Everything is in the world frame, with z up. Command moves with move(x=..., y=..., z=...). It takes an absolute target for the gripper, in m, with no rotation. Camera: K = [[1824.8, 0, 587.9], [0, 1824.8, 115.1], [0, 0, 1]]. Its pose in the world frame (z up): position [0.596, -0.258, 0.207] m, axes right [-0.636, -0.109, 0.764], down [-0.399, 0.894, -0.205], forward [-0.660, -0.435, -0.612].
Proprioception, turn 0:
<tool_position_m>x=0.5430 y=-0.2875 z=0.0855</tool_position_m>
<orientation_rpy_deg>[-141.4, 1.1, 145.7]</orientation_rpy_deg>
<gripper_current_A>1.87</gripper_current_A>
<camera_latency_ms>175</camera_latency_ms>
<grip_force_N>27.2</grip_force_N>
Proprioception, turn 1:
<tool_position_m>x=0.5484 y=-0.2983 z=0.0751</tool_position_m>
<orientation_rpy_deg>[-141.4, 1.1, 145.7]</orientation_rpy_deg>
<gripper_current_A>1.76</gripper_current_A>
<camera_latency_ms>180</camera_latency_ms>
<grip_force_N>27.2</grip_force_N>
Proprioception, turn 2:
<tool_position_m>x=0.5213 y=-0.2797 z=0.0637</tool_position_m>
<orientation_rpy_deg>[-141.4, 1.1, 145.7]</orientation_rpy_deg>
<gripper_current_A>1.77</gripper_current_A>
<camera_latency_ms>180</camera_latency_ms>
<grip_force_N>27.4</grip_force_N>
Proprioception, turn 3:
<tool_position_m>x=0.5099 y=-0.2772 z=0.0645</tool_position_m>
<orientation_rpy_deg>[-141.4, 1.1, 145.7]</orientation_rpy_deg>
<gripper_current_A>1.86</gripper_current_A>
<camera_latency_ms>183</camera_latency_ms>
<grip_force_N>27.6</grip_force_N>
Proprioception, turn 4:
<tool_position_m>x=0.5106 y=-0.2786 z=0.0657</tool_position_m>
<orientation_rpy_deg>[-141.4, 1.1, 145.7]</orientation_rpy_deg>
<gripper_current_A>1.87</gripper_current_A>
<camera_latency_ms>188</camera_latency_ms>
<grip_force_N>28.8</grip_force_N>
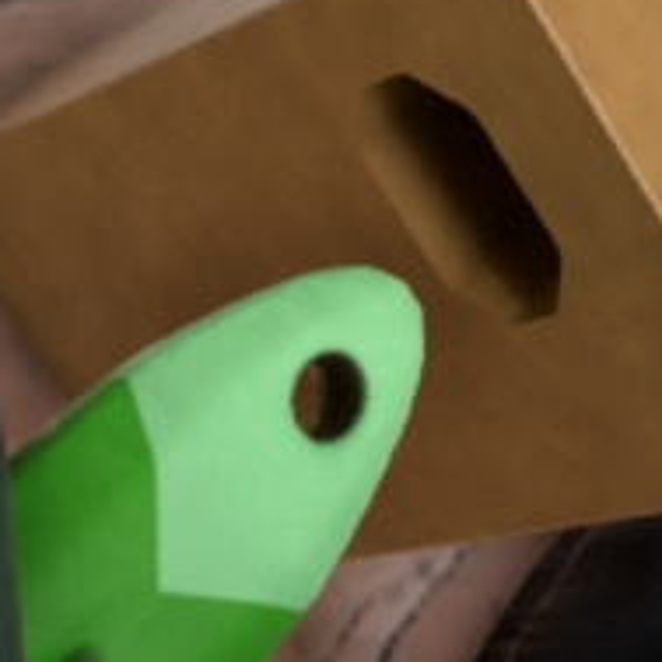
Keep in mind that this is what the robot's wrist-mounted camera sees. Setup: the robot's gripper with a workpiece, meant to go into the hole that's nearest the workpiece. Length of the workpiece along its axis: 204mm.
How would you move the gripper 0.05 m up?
move(x=0.5106, y=-0.2786, z=0.1157)
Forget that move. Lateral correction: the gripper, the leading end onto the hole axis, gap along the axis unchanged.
move(x=0.5119, y=-0.2795, z=0.0647)
